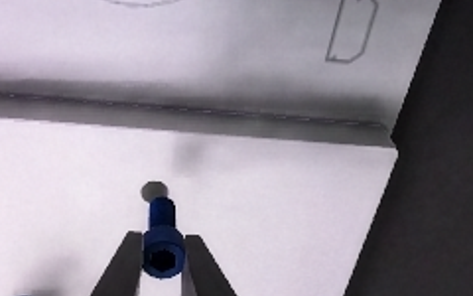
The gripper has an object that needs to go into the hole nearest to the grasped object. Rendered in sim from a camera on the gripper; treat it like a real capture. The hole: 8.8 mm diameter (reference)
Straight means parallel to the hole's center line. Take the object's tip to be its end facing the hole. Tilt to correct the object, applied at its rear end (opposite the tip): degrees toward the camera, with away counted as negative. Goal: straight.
-5.9°
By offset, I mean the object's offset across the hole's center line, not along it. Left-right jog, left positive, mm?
2 mm
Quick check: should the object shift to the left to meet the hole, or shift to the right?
It should shift to the left.
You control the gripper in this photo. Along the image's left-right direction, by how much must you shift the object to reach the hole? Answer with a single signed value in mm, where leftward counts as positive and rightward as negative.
+2 mm
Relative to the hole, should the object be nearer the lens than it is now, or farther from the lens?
Farther
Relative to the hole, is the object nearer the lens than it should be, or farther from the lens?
Nearer
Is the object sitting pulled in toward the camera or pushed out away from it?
Pulled in toward the camera, 2 mm.
